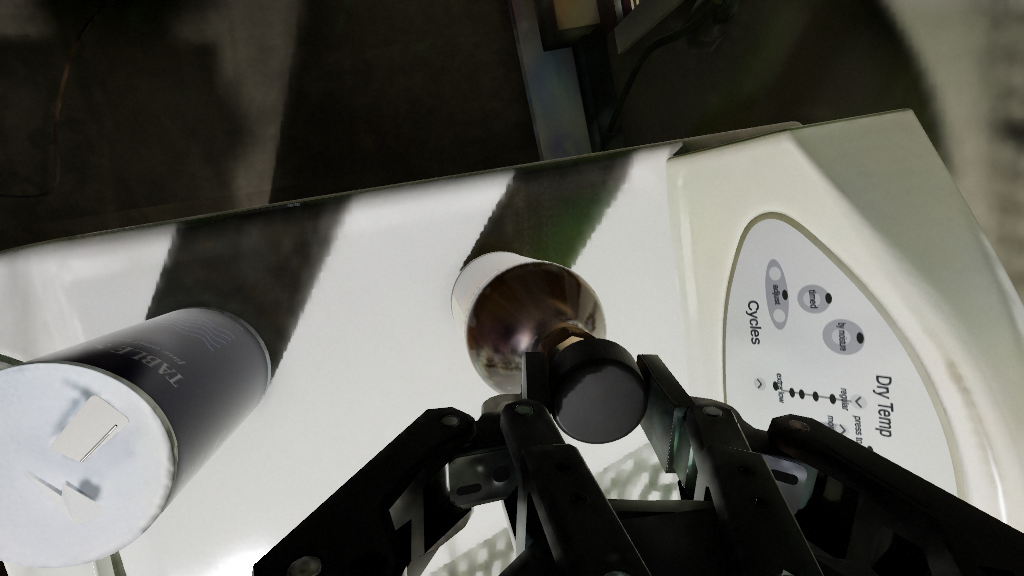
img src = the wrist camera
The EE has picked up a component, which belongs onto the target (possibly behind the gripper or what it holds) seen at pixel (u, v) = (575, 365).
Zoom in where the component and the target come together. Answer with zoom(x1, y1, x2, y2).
zoom(520, 310, 660, 450)
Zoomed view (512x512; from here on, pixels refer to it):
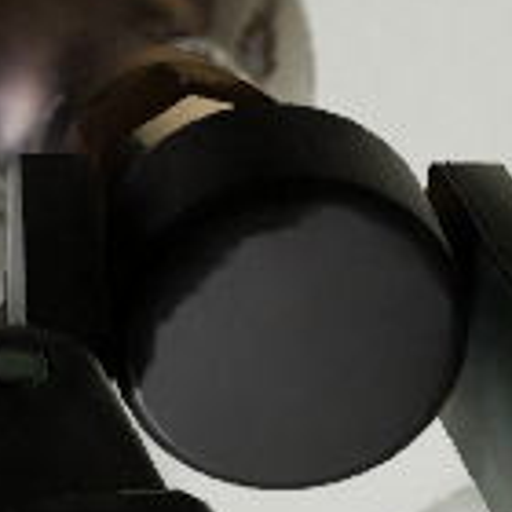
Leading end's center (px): (264, 255)
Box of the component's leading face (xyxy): [94, 100, 434, 400]
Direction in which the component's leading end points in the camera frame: [0.00, -0.33, 0.95]
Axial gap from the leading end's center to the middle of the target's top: 18 mm
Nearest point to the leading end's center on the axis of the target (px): (264, 256)
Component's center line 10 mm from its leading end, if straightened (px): (304, 289)
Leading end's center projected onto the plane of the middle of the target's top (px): (203, 202)
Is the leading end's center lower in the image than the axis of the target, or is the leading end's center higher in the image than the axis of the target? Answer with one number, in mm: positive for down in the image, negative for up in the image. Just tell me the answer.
0
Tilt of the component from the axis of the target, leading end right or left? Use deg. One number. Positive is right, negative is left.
10.5
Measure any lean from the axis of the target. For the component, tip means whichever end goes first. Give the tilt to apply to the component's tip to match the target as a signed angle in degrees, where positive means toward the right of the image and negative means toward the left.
-10.5°
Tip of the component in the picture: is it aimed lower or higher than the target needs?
higher
